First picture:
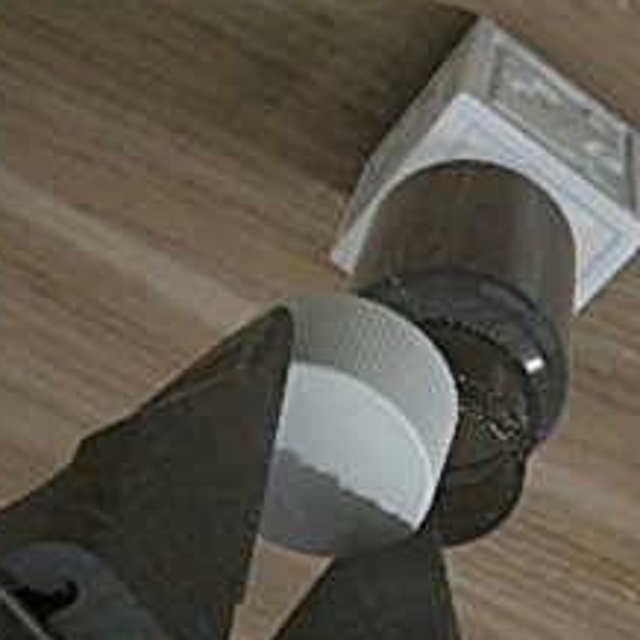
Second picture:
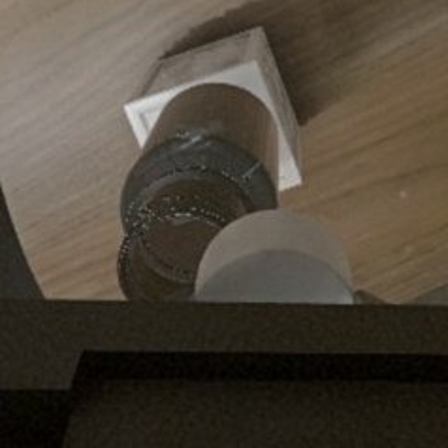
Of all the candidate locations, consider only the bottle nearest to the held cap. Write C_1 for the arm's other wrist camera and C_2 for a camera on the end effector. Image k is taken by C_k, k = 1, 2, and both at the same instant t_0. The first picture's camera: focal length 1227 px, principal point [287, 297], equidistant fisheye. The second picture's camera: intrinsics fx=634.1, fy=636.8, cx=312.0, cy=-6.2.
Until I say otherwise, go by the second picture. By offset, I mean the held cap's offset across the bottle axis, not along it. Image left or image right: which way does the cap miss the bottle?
Image right
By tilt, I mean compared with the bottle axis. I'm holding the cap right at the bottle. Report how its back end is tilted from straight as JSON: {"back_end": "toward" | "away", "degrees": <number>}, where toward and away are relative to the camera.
{"back_end": "toward", "degrees": 5}
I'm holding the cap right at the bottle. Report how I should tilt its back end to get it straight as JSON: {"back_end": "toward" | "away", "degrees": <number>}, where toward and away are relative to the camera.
{"back_end": "away", "degrees": 5}
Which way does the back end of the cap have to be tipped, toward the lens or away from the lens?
Away from the lens
